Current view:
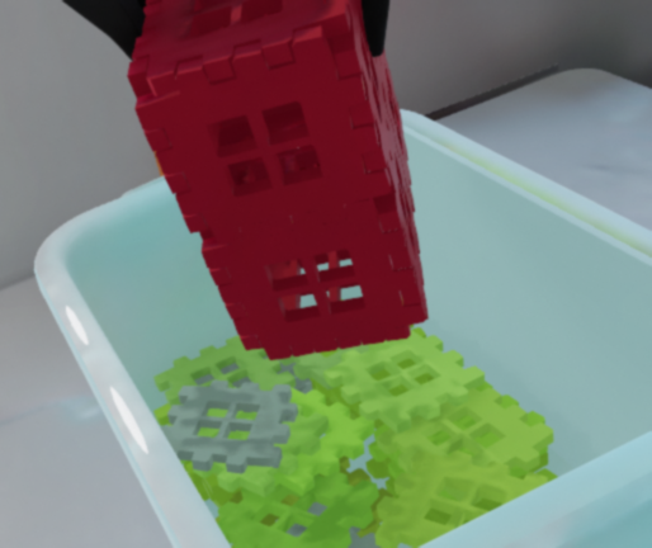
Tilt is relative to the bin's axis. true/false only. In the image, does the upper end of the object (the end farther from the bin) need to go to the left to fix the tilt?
false

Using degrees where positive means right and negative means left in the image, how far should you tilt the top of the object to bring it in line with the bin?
6°

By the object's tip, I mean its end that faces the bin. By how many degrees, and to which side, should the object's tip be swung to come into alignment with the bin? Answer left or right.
6 degrees, left

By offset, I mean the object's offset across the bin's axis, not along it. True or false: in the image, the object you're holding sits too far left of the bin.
False

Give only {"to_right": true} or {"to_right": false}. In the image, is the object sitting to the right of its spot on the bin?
{"to_right": true}

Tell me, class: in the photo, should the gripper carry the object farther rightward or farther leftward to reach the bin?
It should carry it farther leftward.

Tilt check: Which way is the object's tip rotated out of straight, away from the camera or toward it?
The tip is rotated 9° away from the camera.

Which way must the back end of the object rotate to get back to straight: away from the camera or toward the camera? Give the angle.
Away from the camera, 9°

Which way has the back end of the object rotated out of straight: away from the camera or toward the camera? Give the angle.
Toward the camera, 9°
